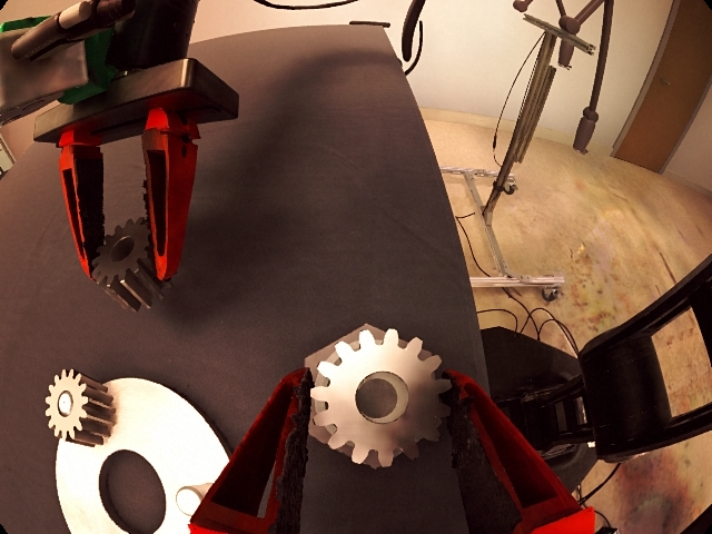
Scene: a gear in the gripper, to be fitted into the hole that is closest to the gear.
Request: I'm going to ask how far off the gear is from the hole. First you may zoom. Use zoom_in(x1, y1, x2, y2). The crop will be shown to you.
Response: zoom_in(250, 304, 480, 534)
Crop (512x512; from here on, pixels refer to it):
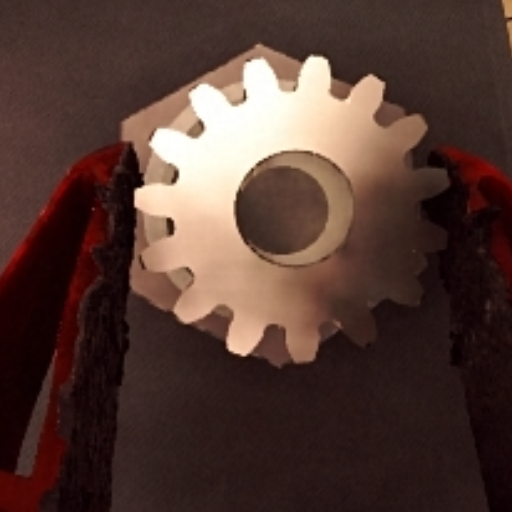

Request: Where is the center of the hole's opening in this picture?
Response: [270, 197]

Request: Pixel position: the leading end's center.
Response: [282, 210]

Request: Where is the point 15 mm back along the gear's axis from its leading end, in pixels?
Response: [289, 209]

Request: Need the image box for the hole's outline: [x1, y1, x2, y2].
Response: [158, 96, 379, 305]

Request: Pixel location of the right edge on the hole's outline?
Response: [380, 193]

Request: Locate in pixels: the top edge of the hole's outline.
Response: [268, 95]

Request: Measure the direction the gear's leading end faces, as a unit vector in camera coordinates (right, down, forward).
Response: [0.00, 0.43, 0.90]

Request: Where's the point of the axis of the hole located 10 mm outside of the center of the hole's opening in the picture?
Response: [274, 186]

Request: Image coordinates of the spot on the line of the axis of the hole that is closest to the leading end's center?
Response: [278, 174]

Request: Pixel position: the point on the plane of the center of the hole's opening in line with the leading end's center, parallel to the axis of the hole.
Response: [274, 228]

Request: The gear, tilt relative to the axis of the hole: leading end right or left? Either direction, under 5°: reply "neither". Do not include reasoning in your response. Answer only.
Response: neither

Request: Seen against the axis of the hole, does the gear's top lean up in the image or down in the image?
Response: down

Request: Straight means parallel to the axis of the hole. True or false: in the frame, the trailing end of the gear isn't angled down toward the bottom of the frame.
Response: False

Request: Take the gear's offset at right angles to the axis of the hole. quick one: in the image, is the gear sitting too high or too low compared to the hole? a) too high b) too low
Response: b

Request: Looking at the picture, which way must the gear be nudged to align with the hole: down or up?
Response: Up
